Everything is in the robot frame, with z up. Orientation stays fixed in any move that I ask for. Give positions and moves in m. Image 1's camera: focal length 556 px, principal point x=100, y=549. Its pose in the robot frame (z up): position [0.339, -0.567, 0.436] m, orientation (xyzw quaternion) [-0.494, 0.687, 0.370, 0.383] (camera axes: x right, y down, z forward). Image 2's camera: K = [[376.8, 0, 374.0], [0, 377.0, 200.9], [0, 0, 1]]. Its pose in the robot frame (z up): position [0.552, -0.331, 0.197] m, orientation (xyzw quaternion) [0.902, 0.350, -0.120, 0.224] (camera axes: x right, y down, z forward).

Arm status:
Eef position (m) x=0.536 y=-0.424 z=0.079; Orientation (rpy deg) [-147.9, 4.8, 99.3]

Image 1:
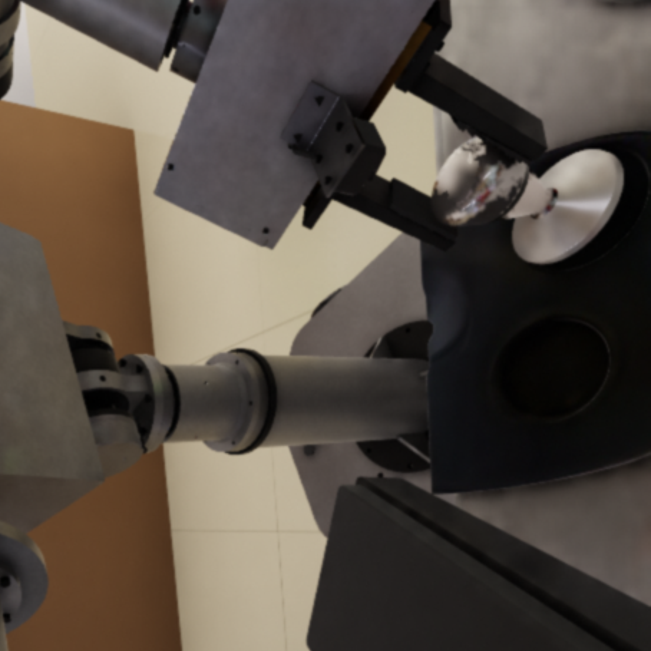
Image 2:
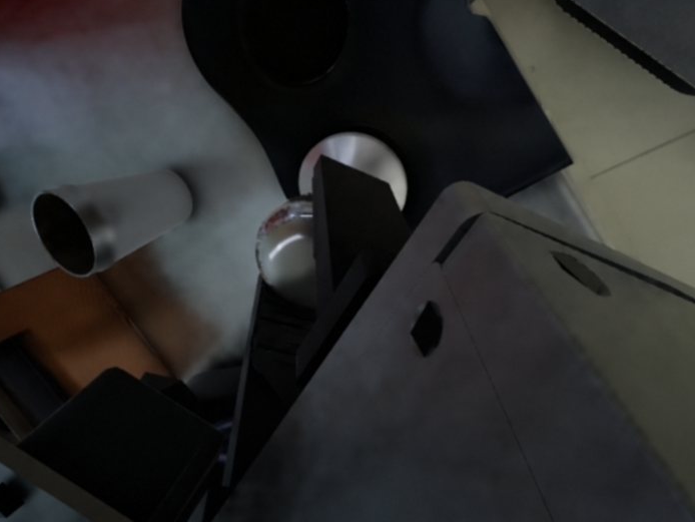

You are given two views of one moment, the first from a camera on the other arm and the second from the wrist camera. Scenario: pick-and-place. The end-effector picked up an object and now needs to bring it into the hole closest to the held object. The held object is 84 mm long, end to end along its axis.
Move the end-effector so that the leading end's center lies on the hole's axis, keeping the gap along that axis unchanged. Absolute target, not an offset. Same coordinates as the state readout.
x=0.536 y=-0.424 z=0.079
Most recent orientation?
[-147.9, 4.8, 99.3]
